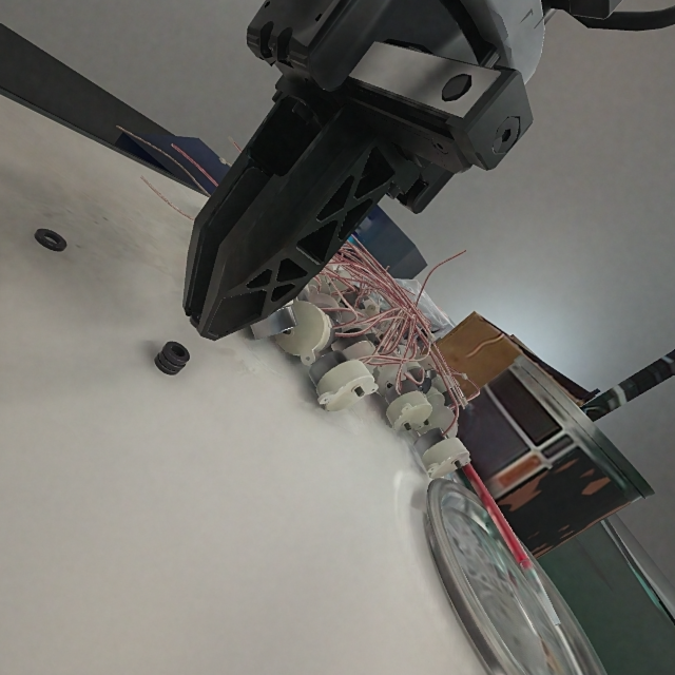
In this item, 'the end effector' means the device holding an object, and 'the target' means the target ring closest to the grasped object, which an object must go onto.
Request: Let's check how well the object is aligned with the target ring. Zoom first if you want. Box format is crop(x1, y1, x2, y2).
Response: crop(130, 280, 240, 390)
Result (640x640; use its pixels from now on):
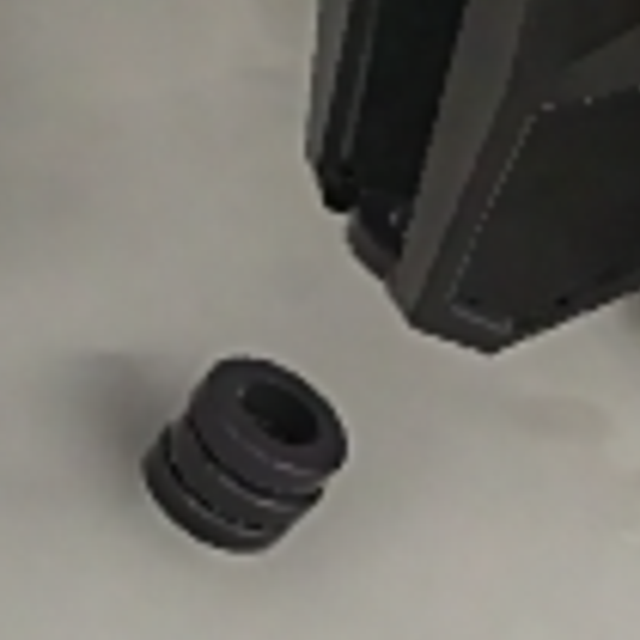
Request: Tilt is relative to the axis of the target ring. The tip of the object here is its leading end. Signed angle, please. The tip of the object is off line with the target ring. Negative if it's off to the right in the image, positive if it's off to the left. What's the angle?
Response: -13.3°
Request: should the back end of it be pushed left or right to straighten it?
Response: right
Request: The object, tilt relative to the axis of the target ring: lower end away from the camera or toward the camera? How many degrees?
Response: Away, 2.1 deg
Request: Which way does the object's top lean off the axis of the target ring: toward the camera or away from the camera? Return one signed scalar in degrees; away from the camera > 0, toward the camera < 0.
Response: -2.1
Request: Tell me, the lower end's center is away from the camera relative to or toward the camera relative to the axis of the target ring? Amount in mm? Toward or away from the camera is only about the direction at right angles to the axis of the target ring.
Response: Toward, 0.4 mm
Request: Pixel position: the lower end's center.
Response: x=422, y=260
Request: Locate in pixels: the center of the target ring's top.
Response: x=281, y=412
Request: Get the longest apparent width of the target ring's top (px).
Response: 163 px
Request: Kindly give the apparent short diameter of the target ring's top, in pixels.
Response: 87 px
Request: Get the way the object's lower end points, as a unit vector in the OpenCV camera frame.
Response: [-0.53, 0.77, 0.35]
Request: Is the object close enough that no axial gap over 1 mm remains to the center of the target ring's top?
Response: No
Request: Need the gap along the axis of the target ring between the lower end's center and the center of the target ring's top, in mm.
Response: 14.0 mm
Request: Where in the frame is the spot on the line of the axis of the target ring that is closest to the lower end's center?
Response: x=424, y=258
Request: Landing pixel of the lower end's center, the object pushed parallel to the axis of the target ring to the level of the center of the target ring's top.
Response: x=279, y=415
